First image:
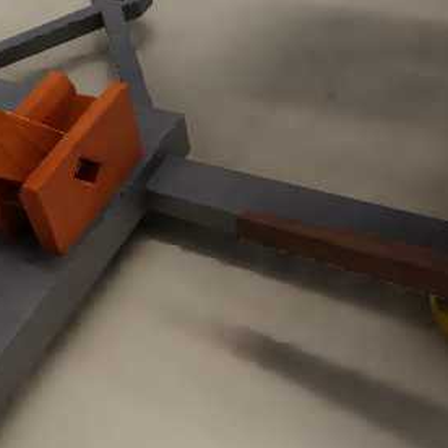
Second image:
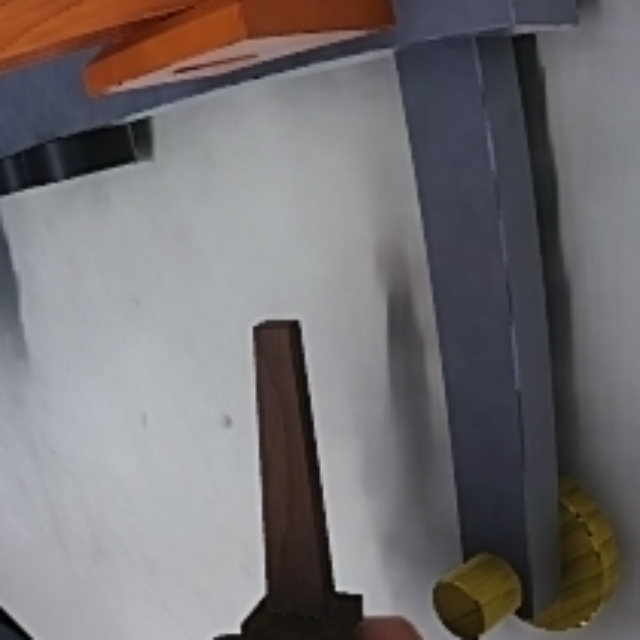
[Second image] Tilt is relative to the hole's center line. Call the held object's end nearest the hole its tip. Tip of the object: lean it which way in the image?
Left
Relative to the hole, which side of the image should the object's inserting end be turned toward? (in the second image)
Left
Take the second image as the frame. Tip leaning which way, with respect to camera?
Away from the camera.
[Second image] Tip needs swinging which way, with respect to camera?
Toward the camera.
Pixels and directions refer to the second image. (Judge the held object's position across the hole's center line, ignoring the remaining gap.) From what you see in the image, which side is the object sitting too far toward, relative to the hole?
The right
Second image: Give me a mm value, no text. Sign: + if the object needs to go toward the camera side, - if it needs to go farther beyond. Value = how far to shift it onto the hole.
1.6
